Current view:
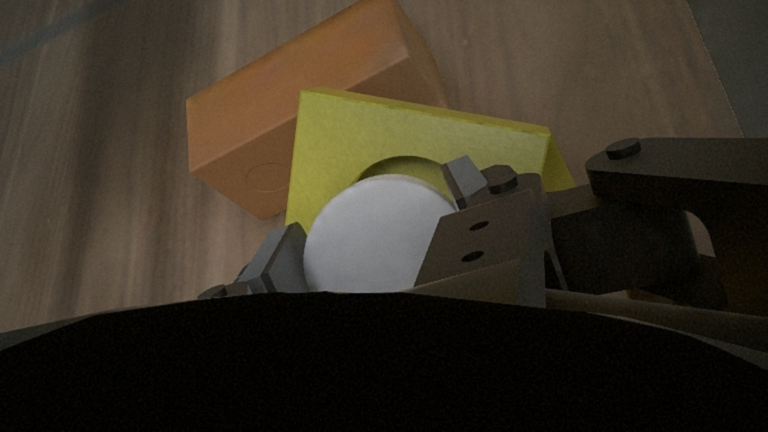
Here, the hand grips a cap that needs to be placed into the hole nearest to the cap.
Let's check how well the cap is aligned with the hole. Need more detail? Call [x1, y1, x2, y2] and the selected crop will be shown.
[230, 20, 550, 340]
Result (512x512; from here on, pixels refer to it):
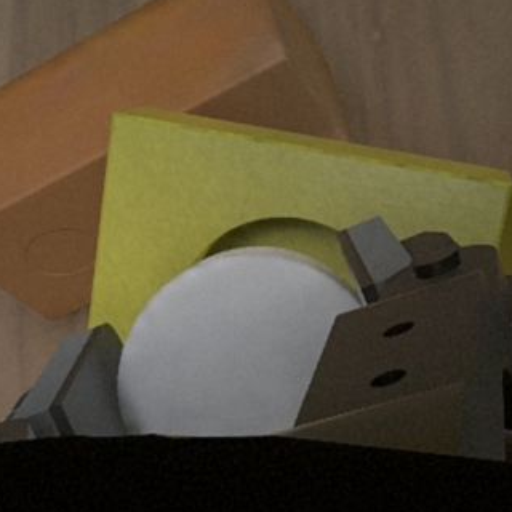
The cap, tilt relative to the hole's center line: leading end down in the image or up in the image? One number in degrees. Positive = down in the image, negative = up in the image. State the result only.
8
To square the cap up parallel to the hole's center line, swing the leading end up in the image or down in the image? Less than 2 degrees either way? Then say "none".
Up
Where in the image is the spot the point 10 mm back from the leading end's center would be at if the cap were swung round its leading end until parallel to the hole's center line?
[246, 389]
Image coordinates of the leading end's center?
[260, 368]
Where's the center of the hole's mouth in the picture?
[285, 331]
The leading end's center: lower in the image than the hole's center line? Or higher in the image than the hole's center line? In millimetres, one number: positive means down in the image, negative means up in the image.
-4.0
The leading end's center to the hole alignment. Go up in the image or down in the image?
Down
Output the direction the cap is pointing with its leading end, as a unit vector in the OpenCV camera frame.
[0.07, -0.11, 0.99]
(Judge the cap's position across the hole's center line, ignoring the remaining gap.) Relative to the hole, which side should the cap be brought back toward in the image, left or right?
Left
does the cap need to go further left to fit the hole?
yes
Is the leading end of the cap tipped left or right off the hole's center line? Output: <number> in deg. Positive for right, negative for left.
-8
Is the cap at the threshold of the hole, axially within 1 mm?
No
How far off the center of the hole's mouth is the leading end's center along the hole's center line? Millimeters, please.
35.5 mm
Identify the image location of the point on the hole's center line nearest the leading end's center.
[245, 392]
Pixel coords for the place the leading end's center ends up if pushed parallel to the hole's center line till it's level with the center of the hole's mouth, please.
[297, 311]
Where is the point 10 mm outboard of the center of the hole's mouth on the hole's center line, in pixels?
[275, 346]
